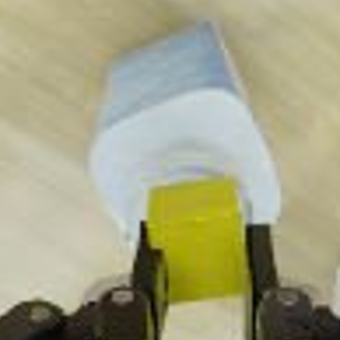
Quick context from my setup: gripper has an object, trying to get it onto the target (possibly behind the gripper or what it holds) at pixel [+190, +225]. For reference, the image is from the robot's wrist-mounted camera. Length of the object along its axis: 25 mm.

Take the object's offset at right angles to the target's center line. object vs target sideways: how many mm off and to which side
2 mm, right
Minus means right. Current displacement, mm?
-2 mm
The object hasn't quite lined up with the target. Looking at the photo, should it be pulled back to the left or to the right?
It should be pulled back to the left.
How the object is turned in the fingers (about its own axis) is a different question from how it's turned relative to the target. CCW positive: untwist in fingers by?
-8°
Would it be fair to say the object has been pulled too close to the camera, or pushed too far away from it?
pulled
